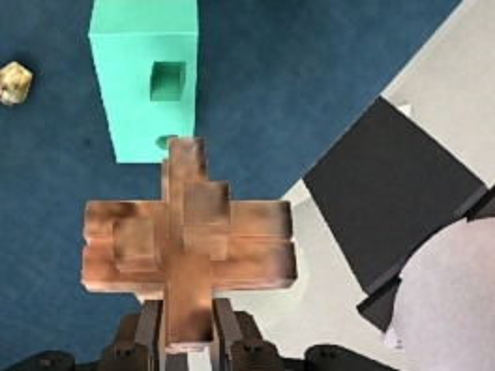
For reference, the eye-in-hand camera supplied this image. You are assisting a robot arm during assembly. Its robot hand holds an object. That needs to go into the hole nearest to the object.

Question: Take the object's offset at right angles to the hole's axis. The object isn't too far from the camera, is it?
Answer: No, it isn't.

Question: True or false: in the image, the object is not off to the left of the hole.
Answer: True
